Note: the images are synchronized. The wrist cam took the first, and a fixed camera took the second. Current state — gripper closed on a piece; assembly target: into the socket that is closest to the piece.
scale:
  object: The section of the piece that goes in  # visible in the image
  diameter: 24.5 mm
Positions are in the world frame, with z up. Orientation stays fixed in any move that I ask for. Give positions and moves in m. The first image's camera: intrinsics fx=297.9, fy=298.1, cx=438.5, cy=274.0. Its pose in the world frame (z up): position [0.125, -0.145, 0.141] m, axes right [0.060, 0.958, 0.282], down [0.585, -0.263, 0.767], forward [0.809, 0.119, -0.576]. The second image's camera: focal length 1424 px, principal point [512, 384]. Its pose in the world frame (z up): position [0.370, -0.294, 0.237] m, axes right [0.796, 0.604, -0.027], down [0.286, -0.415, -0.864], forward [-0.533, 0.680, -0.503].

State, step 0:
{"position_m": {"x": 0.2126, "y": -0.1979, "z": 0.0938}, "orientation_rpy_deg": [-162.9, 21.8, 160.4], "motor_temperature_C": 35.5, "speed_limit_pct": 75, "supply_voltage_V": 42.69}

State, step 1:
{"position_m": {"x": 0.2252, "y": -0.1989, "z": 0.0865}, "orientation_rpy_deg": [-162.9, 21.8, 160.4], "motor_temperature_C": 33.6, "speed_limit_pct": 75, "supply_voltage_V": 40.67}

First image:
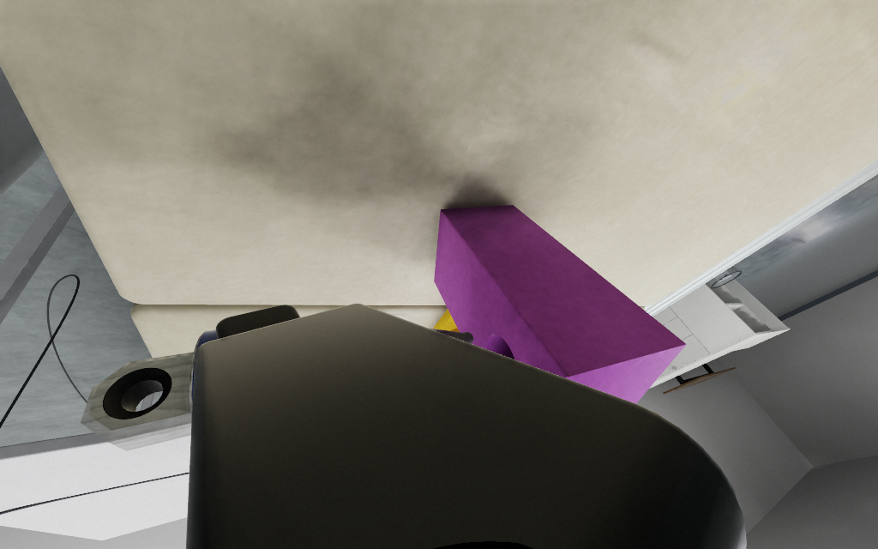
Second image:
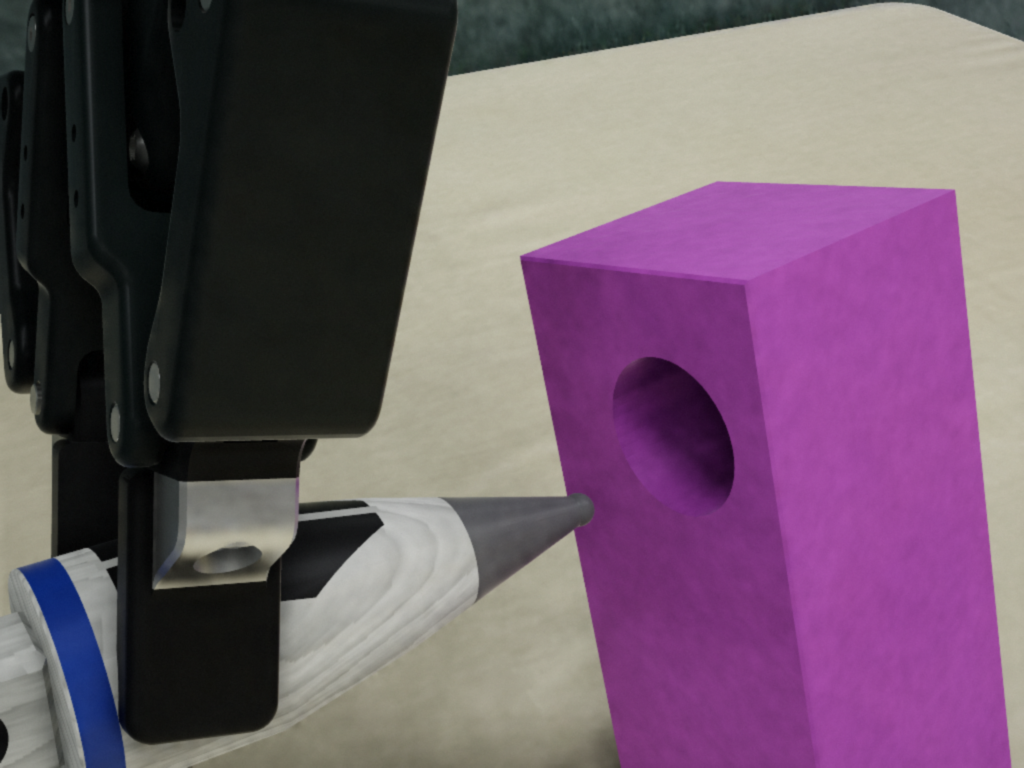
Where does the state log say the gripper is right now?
{"x": 0.2252, "y": -0.1989, "z": 0.0865}

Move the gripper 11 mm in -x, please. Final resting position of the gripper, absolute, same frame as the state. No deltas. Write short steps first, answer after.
Now at {"x": 0.2252, "y": -0.1989, "z": 0.0865}
Move by {"x": -0.0110, "y": 0.0000, "z": 0.0000}
x: 0.2252 - 0.0110 = 0.2142
y: -0.1989 + 0.0000 = -0.1989
z: 0.0865 + 0.0000 = 0.0865
=> {"x": 0.2142, "y": -0.1989, "z": 0.0865}

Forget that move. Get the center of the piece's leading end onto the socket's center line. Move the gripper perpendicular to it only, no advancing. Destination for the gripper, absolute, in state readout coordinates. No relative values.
{"x": 0.2329, "y": -0.2007, "z": 0.0997}

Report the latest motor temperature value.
33.6 C
